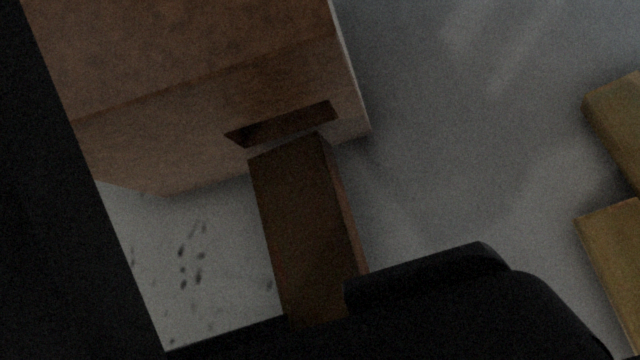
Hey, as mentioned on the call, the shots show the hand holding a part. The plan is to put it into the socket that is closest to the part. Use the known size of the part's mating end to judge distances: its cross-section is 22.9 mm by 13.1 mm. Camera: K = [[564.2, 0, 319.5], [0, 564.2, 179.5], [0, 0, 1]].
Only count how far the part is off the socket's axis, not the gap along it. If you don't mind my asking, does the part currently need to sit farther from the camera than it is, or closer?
closer
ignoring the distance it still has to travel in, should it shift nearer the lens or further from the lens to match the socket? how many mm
nearer the lens, 14.1 mm
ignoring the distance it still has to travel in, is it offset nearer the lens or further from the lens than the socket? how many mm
further from the lens, 14.1 mm
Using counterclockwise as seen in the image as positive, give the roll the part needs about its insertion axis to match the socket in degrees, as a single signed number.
-6.9
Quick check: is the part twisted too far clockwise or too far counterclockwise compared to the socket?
counterclockwise
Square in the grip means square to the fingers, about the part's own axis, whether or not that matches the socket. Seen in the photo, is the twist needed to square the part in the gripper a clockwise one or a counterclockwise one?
It's a clockwise twist.
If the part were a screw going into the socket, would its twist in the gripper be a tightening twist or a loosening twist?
It would be a loosening twist of 7.9 degrees.
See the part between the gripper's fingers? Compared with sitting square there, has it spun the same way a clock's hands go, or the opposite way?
It has spun the opposite way to a clock's hands, by 7.9°.
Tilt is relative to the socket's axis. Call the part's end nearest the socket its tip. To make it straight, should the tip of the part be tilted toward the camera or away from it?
The tip should be tilted 12.1° toward the camera.
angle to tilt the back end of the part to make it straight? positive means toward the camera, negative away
-12.1°
